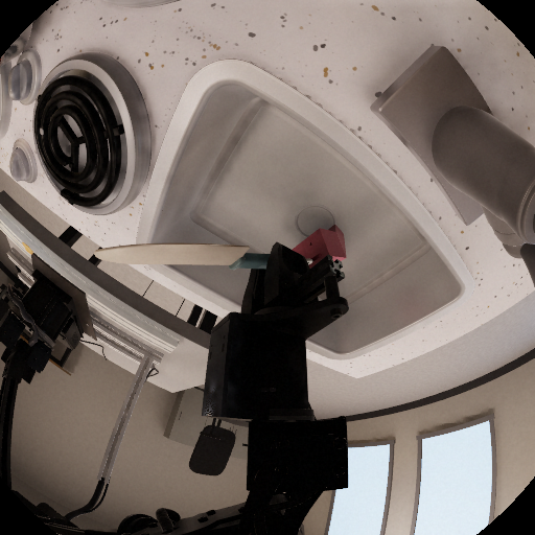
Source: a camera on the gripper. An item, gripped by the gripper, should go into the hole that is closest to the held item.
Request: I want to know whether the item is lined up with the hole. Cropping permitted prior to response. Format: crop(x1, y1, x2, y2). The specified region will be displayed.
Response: crop(250, 210, 360, 320)
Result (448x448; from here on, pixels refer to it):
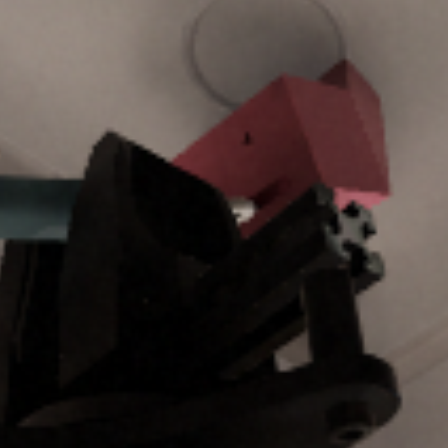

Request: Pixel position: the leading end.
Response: [244, 214]

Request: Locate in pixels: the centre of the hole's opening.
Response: [267, 195]

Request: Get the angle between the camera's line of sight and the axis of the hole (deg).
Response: 41

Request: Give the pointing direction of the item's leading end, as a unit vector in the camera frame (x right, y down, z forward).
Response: [0.78, 0.01, 0.63]

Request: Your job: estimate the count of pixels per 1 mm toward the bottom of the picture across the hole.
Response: 4.9

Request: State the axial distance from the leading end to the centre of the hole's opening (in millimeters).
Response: 6.4

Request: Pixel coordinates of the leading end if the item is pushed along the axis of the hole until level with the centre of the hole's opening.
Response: [265, 216]

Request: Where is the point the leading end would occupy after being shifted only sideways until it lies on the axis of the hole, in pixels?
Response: [246, 193]

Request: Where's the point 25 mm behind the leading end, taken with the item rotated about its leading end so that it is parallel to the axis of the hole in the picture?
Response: [153, 208]

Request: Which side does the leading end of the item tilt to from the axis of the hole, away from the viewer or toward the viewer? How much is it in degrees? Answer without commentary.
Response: 2° away

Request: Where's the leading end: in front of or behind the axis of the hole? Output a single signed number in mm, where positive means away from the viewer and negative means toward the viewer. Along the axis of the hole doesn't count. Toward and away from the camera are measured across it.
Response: 0.0

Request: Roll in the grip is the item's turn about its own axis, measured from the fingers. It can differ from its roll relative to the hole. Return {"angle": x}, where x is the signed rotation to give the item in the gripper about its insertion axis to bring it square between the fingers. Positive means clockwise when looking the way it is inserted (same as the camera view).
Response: {"angle": -11}

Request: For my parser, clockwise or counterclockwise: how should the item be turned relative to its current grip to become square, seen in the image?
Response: counterclockwise

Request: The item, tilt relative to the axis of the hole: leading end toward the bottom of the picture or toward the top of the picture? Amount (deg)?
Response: 1° up
